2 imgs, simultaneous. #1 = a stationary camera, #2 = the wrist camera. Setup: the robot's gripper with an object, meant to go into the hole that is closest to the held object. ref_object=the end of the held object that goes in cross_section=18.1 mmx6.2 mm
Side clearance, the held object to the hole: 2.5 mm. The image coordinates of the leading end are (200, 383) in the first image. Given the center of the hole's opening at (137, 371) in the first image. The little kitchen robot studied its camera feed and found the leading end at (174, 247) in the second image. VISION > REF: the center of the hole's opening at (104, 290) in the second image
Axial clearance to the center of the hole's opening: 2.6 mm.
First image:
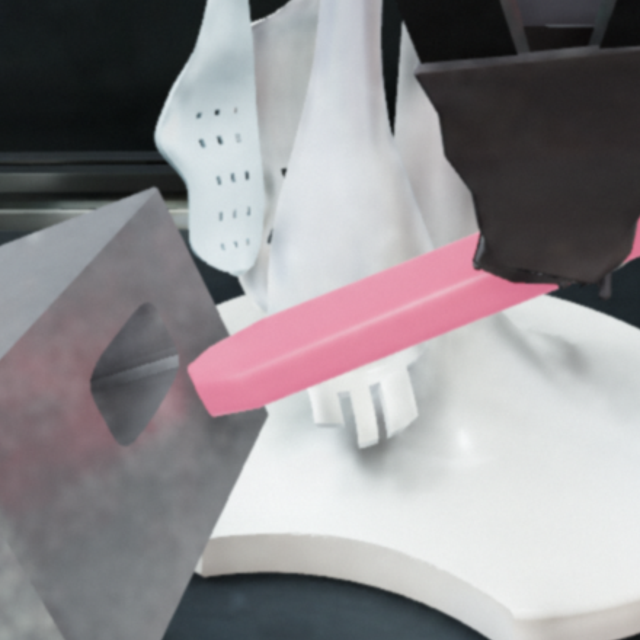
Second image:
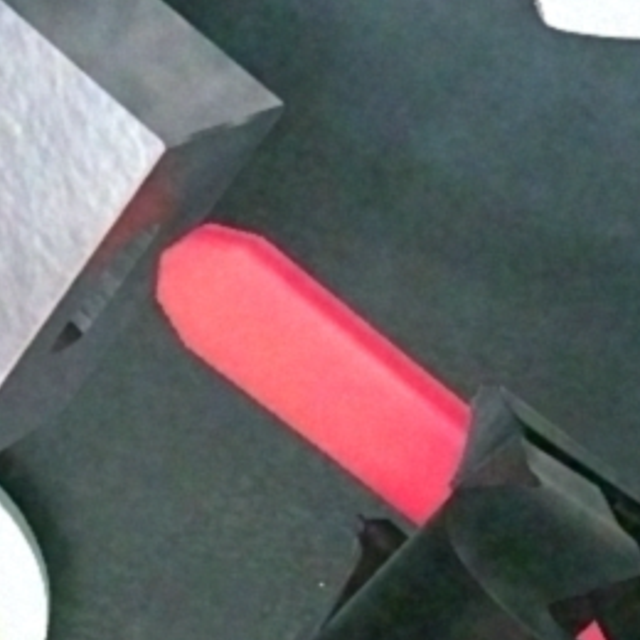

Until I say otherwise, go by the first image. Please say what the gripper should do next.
Tilt the object's tail end 3.2 degrees down in the image, pivoting on its leading end. Move the object 4 mm up in the image and 10 mm closer to the camera. Then guide it straight in.
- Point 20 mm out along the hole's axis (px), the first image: (282, 327)
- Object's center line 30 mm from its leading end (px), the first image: (414, 305)
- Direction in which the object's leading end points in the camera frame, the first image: [-0.86, 0.34, 0.39]
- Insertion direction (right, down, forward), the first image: [-0.86, 0.28, 0.42]
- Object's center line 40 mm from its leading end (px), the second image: (408, 449)
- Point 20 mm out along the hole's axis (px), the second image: (215, 393)
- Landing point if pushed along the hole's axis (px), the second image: (160, 234)
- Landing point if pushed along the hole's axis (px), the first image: (183, 388)

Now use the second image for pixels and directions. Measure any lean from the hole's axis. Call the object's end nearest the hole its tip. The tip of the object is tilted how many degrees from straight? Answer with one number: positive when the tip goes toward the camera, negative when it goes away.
-3.3°

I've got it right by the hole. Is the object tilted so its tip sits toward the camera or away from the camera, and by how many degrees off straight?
Tip away from the camera, 3.3°
